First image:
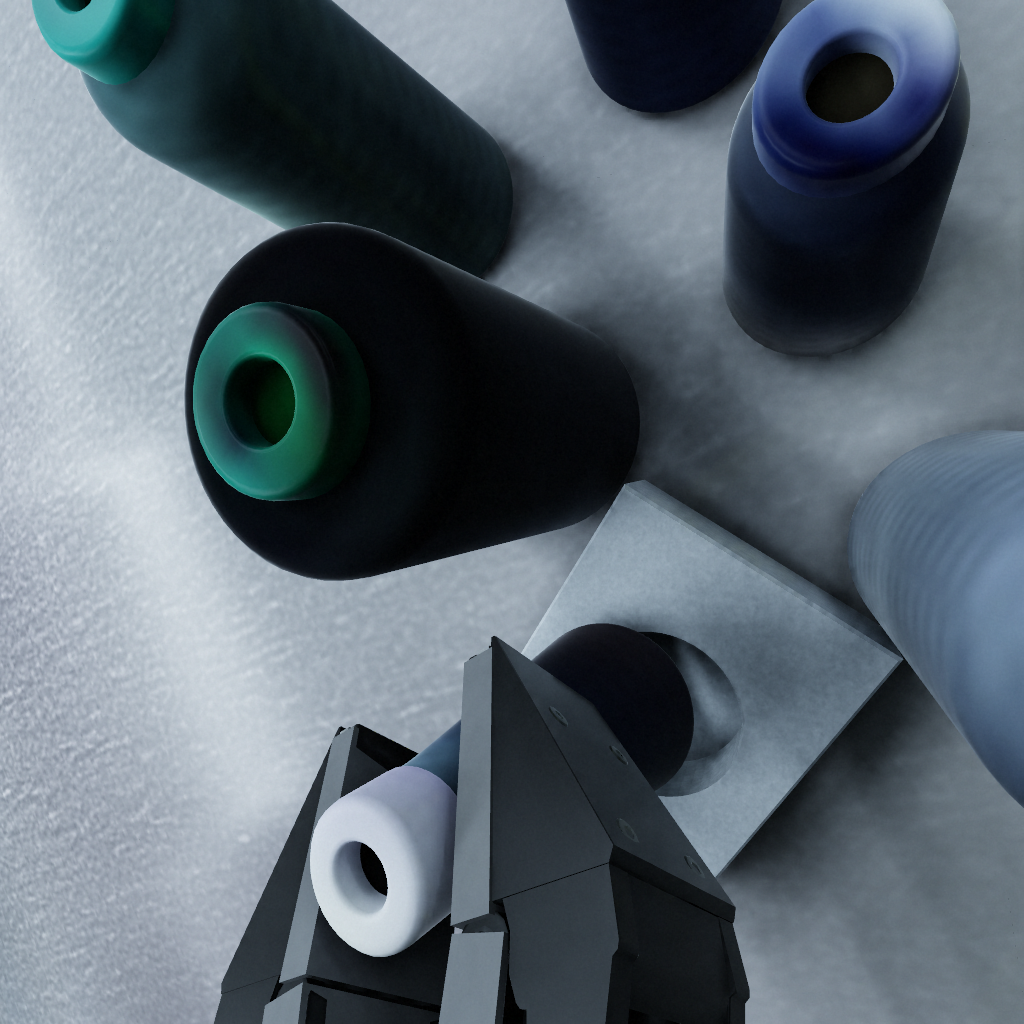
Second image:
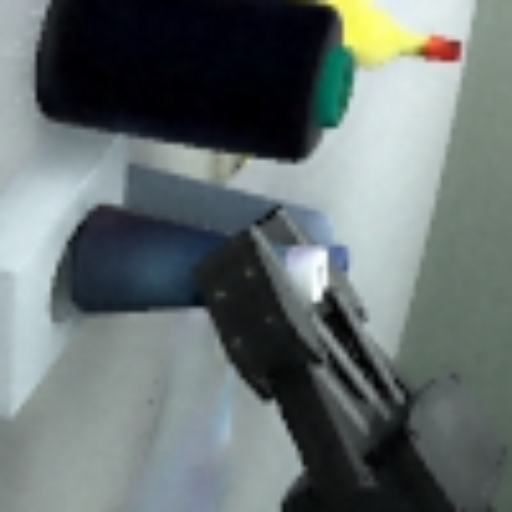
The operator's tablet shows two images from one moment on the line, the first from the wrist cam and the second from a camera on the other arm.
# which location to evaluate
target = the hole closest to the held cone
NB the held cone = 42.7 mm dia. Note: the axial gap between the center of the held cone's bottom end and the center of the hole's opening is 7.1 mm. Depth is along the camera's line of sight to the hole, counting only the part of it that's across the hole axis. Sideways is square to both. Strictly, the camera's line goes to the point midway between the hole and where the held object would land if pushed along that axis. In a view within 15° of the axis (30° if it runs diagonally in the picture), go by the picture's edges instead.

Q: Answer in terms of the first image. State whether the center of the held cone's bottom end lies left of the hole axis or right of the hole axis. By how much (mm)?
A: left, 10 mm
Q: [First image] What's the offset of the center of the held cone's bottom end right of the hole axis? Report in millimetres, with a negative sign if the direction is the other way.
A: -10
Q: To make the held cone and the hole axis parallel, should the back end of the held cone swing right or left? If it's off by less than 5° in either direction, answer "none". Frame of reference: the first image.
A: right
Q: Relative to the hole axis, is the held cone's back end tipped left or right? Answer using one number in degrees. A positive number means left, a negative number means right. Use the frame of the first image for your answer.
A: 8.4
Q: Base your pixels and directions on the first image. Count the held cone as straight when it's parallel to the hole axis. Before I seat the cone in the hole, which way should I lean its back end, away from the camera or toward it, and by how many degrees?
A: Away from the camera, by 3.2 degrees.
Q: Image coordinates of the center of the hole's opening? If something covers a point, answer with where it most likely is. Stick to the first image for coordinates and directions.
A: (653, 714)
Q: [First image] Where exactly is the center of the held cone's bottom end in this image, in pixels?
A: (611, 706)
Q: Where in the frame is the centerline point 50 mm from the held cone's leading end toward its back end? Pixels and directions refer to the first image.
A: (515, 772)
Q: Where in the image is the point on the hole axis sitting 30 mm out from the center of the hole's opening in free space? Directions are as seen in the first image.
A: (625, 768)
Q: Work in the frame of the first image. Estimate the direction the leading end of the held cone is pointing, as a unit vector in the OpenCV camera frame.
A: [0.50, 0.03, 0.87]
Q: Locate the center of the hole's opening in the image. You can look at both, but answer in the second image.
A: (74, 270)
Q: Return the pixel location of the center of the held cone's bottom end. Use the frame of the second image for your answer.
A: (90, 258)
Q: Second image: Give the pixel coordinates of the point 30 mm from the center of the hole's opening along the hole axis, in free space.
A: (146, 289)
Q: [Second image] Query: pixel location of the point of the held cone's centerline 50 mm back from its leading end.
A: (214, 269)
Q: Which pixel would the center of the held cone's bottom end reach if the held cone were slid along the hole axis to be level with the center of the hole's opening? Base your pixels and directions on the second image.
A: (73, 254)
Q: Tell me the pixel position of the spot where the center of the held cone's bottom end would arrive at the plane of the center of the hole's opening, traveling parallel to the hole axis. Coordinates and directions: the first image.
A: (618, 696)
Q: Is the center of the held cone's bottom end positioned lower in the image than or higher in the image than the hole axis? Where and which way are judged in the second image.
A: higher
